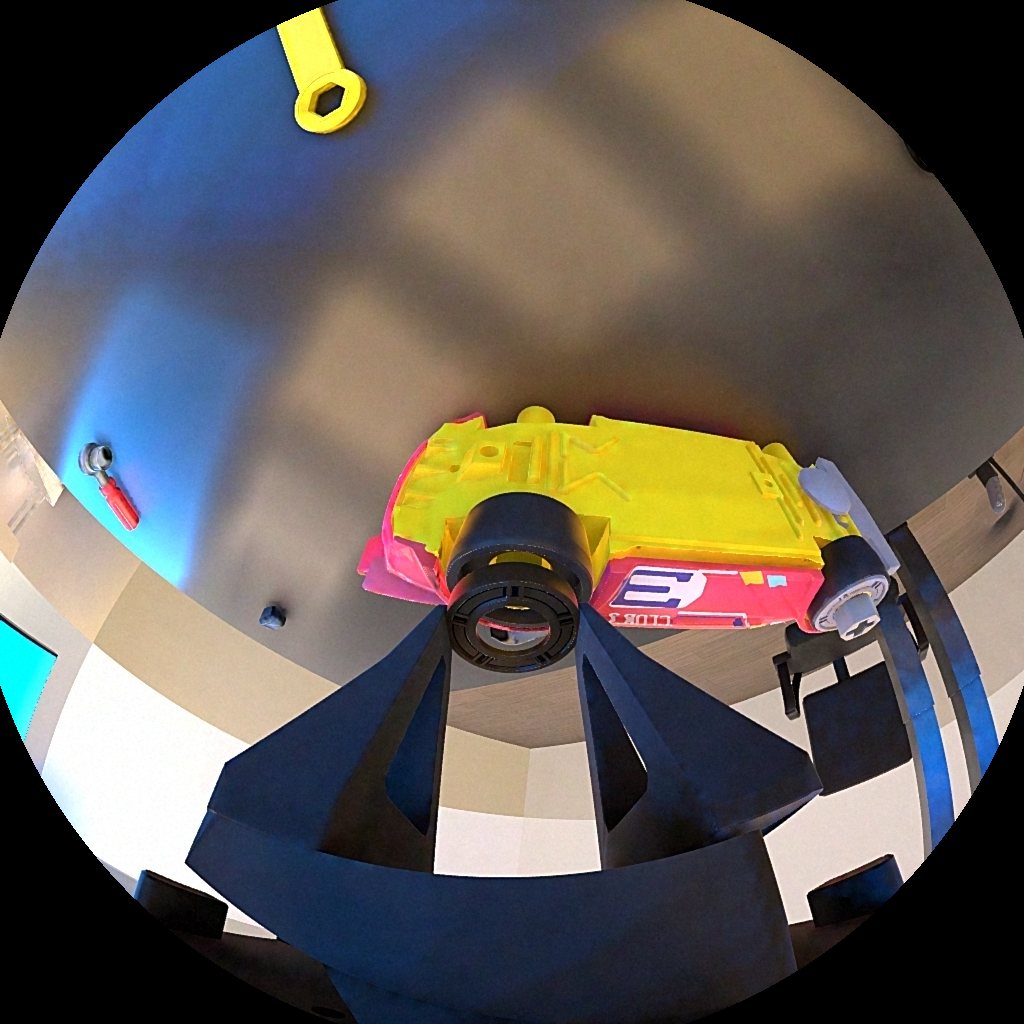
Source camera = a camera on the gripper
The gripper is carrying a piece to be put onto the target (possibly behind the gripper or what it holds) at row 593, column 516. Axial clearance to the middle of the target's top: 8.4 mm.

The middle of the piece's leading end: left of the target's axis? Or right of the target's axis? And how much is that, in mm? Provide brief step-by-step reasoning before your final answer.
Leading end at [512, 612], target at [516, 593]
Gap along the axis ≈ 8.4 mm
Pushed straight on, it lands at [515, 589]
Its miss has a component of 1.8 px left
Scale that way ≈ 3.2 px/mm
Offset = 1.8 / 3.2 = 0.6 mm
So: left, 0.6 mm
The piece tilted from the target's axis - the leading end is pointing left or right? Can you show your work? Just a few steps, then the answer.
Leading end at [512, 612]
10 mm back along its center line: [513, 637]
If it were straight, that would be at [509, 641]
The difference has a component of 3.5 px right
At about 3.59 px/mm, that's 3.5 / 3.59 = 1.0 mm
Its tail end leans asin(1.0 / 10) = 6° that way, so its leading end points left
So: left
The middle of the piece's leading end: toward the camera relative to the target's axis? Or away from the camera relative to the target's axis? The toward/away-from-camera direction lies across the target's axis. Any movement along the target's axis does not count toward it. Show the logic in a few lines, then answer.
Leading end at [512, 612], target at [516, 593]
Gap along the axis ≈ 8.4 mm
Pushed straight on, it lands at [515, 589]
Its miss has a component of 3.5 px toward the camera
Scale that way ≈ 1.79 px/mm
Offset = 3.5 / 1.79 = 2.0 mm
So: toward
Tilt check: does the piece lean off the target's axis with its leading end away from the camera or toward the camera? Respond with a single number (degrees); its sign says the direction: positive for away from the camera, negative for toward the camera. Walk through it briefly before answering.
Leading end at [512, 612]
10 mm back along its center line: [513, 637]
If it were straight, that would be at [509, 641]
The difference has a component of 4.0 px toward the camera
At about 1.59 px/mm, that's 4.0 / 1.59 = 2.5 mm
Its tail end leans asin(2.5 / 10) = 14° that way, so its leading end points away from the camera
So: 14
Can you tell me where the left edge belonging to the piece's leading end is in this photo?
[447, 608]
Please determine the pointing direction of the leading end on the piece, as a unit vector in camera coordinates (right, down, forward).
[-0.01, -0.49, 0.87]
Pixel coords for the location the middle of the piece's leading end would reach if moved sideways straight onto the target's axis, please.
[514, 615]
